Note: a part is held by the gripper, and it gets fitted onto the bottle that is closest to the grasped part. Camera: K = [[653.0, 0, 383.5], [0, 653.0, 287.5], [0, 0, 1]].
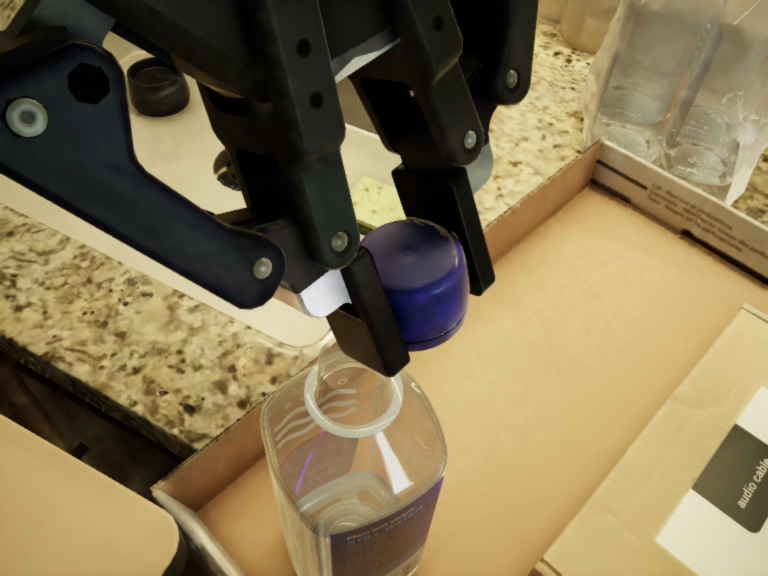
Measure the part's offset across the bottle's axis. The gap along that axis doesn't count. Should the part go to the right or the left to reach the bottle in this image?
The left
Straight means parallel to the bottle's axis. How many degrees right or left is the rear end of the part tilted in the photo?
9° left.
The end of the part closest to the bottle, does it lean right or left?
It leans right.
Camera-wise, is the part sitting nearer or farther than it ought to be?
nearer
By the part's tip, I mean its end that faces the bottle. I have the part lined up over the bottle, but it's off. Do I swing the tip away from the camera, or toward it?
Away from the camera.
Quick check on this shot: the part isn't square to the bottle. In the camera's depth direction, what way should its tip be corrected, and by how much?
Away from the camera, 3°
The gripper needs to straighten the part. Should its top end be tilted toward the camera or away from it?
toward
